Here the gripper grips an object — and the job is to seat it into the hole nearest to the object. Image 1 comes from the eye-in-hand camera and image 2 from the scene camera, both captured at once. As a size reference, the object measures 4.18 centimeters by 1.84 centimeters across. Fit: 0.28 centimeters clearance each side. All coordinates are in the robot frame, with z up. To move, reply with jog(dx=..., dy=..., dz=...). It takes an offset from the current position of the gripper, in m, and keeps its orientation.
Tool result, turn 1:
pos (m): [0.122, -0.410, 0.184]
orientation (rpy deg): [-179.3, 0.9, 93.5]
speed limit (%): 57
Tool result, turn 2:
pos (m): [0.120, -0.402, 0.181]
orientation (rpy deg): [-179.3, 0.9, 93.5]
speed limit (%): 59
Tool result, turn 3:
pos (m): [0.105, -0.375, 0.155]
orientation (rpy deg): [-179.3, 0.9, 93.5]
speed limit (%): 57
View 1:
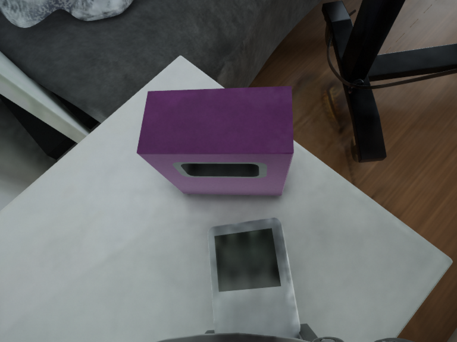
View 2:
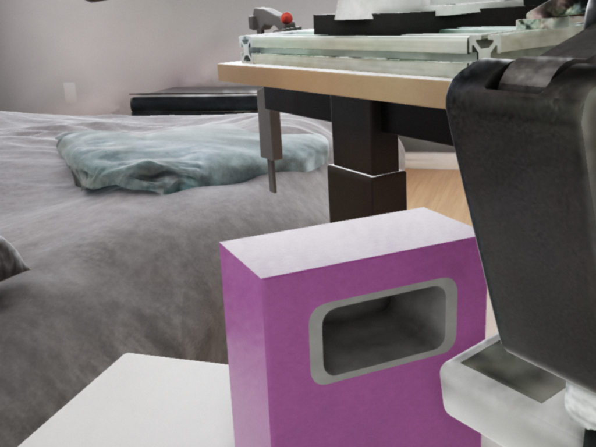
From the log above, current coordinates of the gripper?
[0.105, -0.375, 0.155]
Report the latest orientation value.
[-179.3, 0.9, 93.5]
